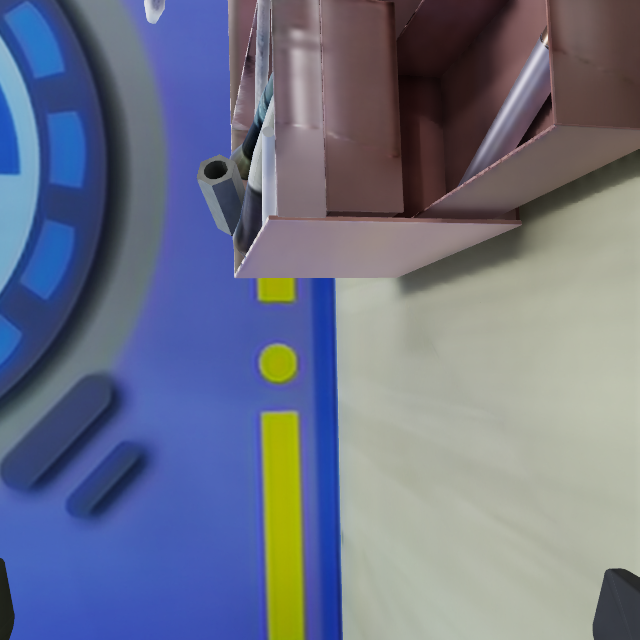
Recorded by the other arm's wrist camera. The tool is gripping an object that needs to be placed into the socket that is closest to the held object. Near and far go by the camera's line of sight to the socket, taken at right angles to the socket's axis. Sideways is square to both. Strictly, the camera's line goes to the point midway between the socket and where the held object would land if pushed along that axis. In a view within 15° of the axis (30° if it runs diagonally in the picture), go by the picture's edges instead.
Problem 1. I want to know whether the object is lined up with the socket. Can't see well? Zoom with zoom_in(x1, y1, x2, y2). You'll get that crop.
zoom_in(80, 0, 330, 250)
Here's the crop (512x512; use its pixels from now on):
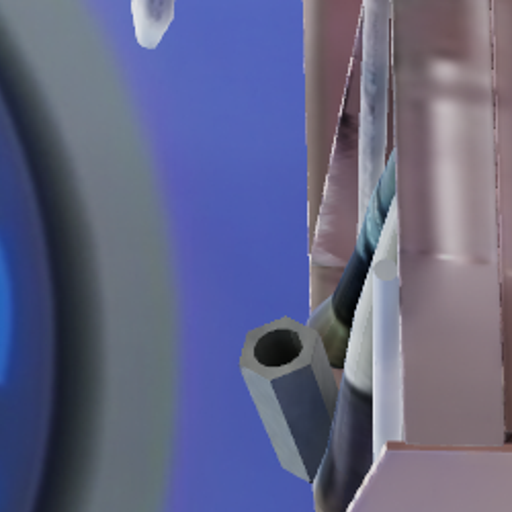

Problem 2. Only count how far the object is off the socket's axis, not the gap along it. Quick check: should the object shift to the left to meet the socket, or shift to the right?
It should shift to the right.

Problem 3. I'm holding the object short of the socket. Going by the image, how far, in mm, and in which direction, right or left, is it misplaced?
3 mm, left

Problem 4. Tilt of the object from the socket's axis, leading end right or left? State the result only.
left

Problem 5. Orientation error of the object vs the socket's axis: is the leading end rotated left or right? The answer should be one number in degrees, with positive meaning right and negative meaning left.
-28

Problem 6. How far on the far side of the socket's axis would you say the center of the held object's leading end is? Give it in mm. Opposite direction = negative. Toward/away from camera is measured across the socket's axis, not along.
2

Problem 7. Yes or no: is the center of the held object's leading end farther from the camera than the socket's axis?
yes
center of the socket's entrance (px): (278, 347)
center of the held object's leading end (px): (146, 43)
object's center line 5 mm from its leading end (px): (150, 21)
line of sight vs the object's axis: 60°
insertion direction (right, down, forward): [0.12, 0.49, 0.86]
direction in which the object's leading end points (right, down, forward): [-0.34, 0.56, 0.75]
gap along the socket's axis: 95 mm
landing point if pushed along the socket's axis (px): (266, 347)
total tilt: 28°
